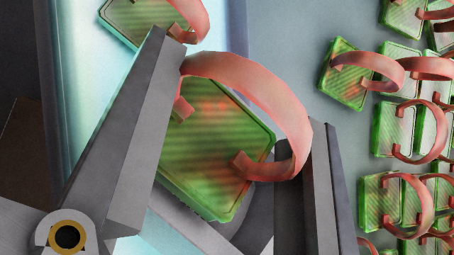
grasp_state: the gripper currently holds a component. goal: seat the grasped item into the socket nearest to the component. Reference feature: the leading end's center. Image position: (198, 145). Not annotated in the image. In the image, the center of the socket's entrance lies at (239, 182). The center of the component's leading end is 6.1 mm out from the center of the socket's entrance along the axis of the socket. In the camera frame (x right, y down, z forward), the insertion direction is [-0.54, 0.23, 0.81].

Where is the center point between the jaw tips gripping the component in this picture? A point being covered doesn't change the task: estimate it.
(236, 94)
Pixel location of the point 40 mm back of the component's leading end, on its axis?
(259, 107)
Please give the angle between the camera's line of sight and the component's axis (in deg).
31°
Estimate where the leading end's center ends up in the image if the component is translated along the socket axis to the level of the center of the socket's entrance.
(190, 148)
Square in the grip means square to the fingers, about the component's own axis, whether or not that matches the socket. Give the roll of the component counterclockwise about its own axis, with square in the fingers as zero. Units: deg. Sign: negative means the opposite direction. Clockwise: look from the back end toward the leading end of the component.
-17
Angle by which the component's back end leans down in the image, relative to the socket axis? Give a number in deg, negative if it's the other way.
-5
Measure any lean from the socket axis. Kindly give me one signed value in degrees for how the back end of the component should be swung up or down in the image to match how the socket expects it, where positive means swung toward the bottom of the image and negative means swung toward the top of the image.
+5°
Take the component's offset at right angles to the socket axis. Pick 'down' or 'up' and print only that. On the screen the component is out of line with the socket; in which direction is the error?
up
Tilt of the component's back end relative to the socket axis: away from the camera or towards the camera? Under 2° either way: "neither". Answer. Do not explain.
neither
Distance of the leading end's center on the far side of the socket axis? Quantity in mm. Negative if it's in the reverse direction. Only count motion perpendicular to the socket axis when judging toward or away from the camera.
-17
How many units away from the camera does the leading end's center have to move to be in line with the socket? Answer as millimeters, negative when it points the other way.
17
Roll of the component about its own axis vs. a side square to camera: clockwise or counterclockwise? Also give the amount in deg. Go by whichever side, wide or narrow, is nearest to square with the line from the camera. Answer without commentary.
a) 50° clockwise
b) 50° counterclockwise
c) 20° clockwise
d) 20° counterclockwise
d
